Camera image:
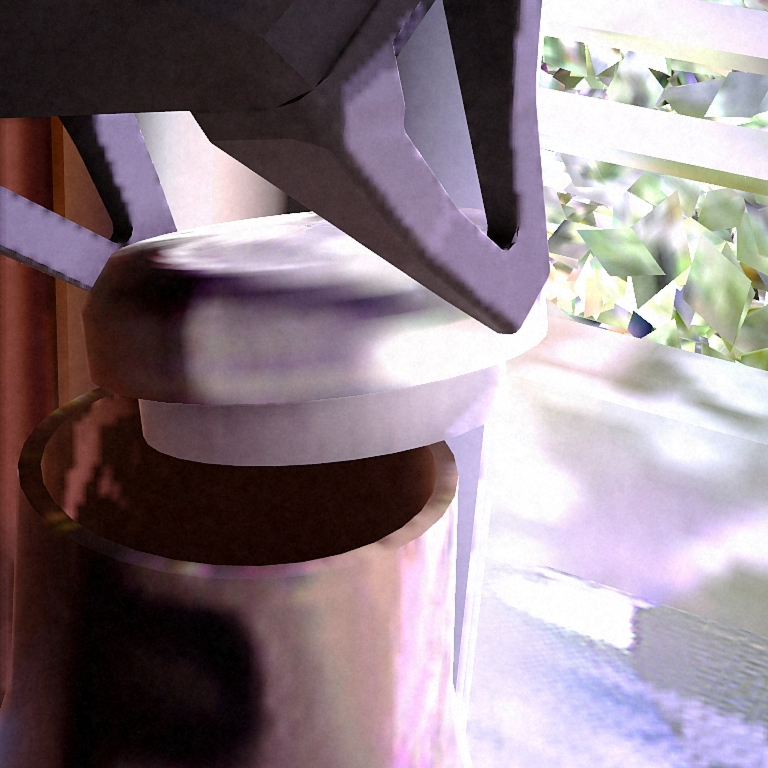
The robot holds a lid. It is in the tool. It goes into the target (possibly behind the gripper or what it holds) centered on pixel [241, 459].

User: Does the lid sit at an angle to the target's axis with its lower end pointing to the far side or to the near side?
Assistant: near side
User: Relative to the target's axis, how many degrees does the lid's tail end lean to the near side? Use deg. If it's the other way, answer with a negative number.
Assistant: -13
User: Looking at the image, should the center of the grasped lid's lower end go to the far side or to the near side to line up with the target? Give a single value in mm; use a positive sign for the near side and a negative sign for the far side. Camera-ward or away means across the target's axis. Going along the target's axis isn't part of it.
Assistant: 0.1
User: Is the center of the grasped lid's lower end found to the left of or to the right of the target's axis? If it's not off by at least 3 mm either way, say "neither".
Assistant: right
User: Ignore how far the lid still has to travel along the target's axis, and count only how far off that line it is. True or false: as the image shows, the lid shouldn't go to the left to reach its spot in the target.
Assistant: False
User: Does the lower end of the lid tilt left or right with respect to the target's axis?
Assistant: right
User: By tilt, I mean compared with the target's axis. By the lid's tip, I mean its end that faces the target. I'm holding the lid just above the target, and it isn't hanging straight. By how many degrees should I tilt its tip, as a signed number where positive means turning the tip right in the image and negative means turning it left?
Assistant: -9°
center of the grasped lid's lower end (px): (325, 411)
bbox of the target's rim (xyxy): [42, 374, 436, 565]
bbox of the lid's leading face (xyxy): [143, 367, 507, 465]
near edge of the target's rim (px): (231, 566)
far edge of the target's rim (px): (249, 374)
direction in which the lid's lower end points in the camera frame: [0.09, 0.97, 0.24]
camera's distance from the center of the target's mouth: 28.5 cm
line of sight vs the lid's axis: 76 degrees
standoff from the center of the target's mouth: 10.6 mm
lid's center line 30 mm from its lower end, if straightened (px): (334, 256)
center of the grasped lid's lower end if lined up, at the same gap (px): (242, 408)
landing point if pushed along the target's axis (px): (322, 462)
